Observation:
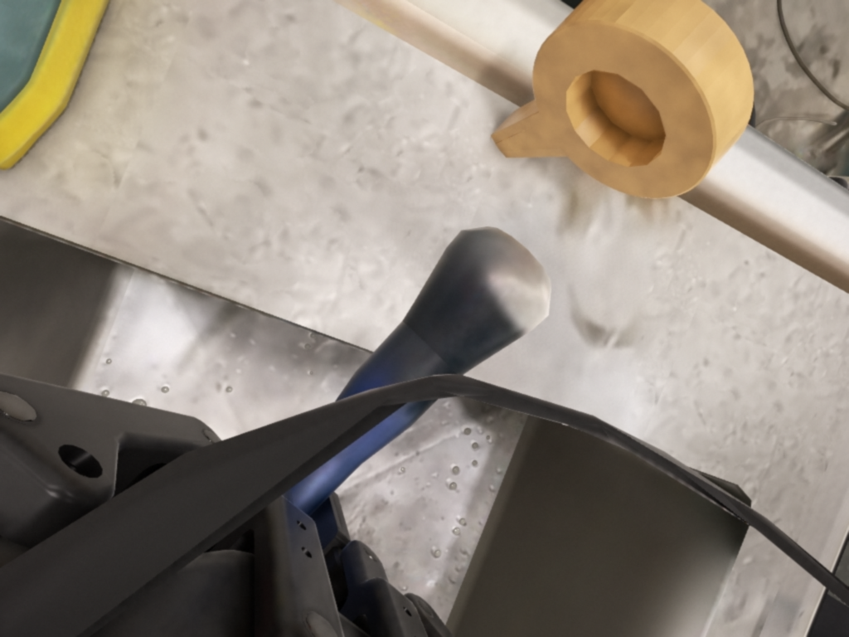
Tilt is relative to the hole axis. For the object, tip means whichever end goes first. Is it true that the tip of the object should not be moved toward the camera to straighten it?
Yes

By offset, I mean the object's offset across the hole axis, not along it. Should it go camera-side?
No.

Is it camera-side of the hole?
Yes.

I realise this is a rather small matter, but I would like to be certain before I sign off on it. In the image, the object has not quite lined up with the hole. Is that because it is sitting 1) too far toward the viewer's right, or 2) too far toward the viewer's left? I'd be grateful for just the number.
1

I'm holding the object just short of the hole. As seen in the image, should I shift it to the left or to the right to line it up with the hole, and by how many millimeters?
To the left, 8 mm

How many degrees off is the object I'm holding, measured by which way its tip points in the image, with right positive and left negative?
2°

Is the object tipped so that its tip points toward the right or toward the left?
Its tip points toward the right.
